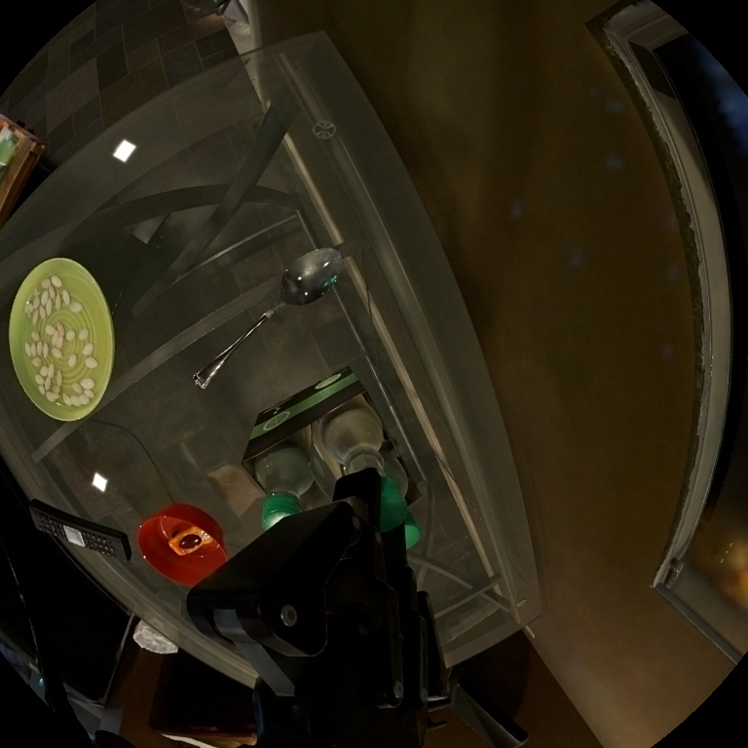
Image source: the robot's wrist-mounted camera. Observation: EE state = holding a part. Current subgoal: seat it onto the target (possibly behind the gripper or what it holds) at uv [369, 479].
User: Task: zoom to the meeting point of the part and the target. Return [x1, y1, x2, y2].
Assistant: [320, 430, 420, 530]
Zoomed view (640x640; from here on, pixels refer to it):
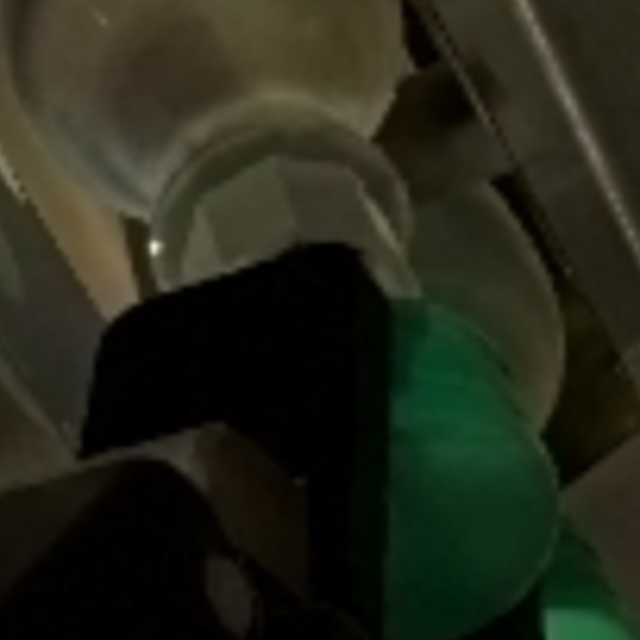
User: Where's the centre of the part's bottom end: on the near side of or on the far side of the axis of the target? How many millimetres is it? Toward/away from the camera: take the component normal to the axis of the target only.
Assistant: near side, 5 mm
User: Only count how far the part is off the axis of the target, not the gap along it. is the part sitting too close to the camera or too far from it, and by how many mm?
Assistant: too close to the camera, 5 mm
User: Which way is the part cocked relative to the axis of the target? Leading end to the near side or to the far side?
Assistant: near side
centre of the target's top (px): [314, 318]
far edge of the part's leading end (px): [396, 519]
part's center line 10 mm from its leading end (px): [383, 494]
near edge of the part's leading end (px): [309, 303]
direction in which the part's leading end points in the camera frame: [-0.22, -0.30, 0.93]
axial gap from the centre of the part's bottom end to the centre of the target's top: 23 mm
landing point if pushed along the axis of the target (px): [299, 278]
